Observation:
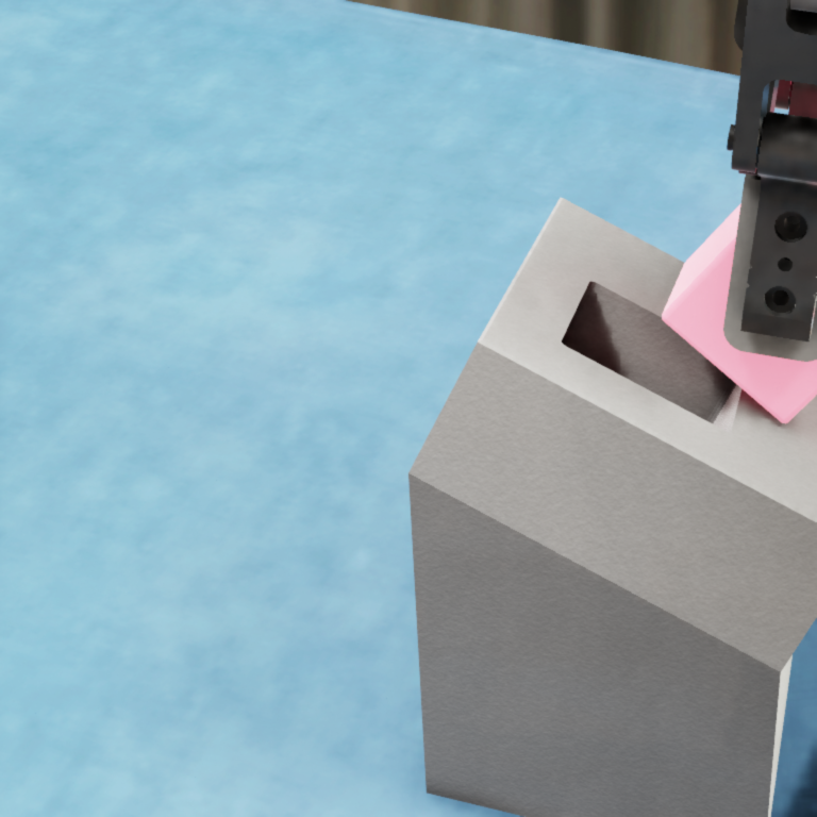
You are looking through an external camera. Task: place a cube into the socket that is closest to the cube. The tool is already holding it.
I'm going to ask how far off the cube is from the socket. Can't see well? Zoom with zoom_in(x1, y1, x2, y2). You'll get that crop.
zoom_in(447, 200, 817, 570)
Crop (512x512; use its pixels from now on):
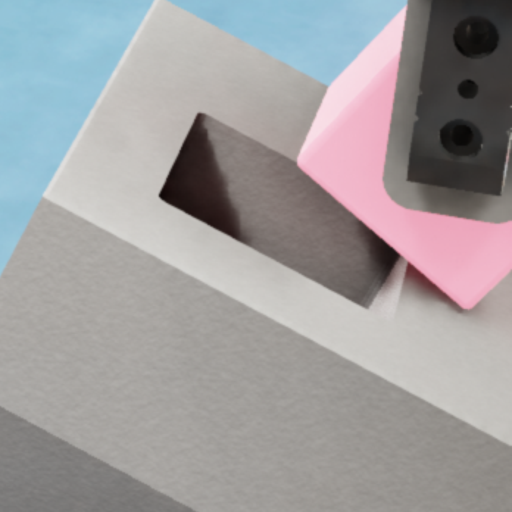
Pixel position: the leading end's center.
(394, 198)
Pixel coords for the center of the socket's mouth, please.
(291, 212)
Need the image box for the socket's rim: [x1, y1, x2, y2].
[157, 110, 416, 323]
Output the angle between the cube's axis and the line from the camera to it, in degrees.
69.8°
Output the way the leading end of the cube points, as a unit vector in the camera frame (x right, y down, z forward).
[-0.60, 0.66, 0.46]
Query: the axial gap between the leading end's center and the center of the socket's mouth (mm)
5 mm
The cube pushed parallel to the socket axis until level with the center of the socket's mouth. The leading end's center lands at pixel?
(379, 222)
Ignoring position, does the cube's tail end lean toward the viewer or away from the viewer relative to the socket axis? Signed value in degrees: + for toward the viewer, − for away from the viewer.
0.0
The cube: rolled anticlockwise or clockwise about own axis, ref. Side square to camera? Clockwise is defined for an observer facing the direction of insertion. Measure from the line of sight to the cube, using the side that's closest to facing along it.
Anticlockwise
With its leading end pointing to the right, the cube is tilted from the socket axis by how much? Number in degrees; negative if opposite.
-13.2
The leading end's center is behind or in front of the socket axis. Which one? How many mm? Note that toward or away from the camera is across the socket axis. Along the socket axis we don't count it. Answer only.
Behind, 15 mm
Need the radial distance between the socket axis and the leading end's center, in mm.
20 mm
